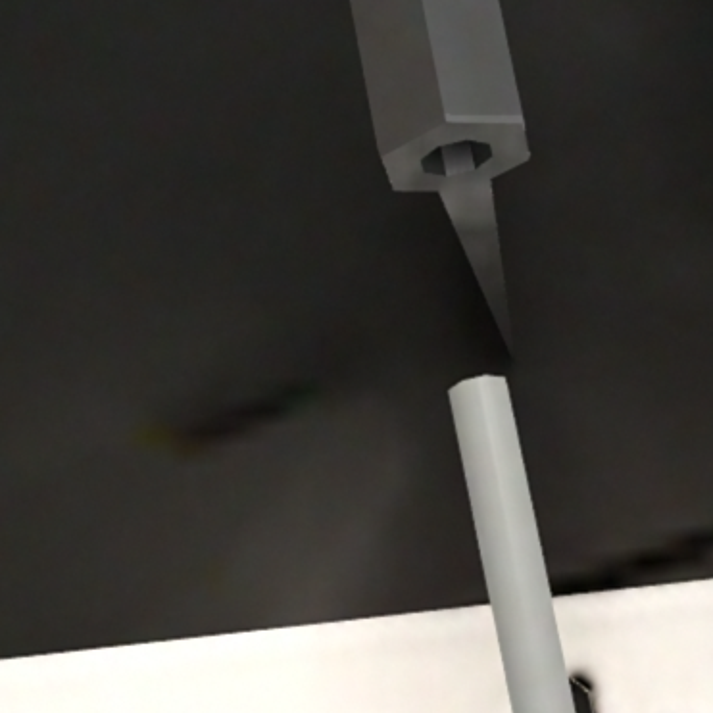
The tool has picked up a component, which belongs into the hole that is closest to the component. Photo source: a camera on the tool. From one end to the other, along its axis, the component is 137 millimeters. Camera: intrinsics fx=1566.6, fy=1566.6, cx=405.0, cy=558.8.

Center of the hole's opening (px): [456, 158]
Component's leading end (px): [477, 388]
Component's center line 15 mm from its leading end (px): [516, 579]
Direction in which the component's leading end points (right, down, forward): [-0.17, -0.95, 0.27]
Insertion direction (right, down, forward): [-0.18, -0.96, 0.20]
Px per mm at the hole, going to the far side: 5.3
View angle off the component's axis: 68.9 deg
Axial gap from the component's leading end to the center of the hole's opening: 22.8 mm
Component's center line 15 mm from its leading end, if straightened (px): [516, 582]
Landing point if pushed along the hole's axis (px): [423, 110]
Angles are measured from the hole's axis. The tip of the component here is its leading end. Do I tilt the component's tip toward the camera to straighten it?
Yes.
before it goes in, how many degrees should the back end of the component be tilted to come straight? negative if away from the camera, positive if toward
-4.0°
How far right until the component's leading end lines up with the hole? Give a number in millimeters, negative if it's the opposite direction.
1.9
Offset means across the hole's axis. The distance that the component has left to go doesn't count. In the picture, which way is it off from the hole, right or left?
left
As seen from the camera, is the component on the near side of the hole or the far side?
near
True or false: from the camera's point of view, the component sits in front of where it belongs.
True
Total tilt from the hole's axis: 4.0 deg
